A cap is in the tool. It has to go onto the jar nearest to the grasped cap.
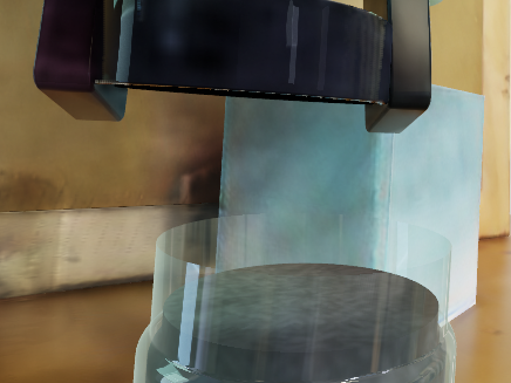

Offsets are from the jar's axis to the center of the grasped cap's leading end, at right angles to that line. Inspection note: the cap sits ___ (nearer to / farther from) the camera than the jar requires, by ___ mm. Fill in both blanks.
Farther from, 14.1 mm
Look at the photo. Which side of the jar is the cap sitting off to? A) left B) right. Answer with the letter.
A
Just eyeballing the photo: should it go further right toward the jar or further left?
It should go further right.
